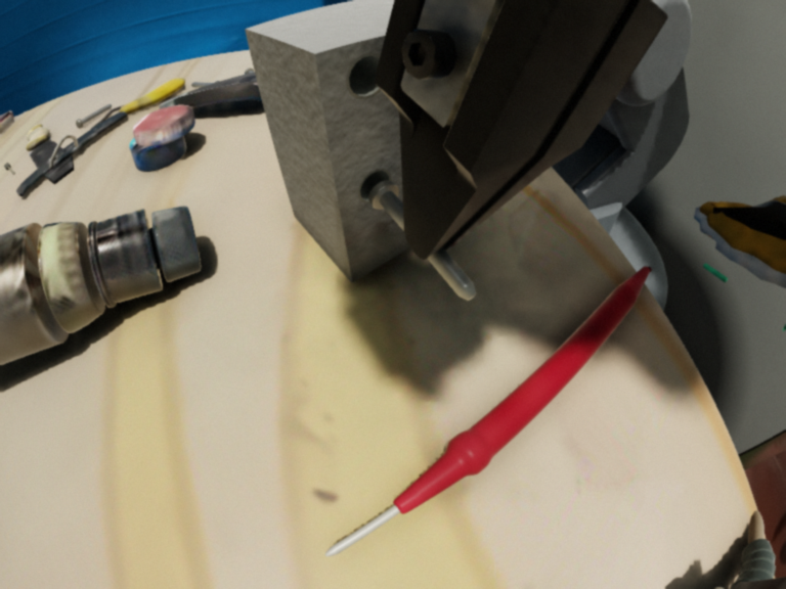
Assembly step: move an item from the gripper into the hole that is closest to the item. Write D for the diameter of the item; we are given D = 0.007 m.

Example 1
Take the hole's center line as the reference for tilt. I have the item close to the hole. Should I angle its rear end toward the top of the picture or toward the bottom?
Top
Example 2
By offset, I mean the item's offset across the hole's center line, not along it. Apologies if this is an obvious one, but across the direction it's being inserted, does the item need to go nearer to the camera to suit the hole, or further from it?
further
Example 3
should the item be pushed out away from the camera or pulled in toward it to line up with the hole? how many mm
pushed out away from the camera, 0.7 mm
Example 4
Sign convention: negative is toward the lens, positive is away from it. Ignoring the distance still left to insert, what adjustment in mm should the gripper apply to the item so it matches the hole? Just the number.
0.7
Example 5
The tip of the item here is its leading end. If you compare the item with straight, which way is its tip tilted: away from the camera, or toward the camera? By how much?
Toward the camera, 3.3 degrees
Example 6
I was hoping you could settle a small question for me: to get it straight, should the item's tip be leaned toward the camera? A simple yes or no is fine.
No
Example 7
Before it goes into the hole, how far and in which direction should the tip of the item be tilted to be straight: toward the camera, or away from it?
3.3° away from the camera
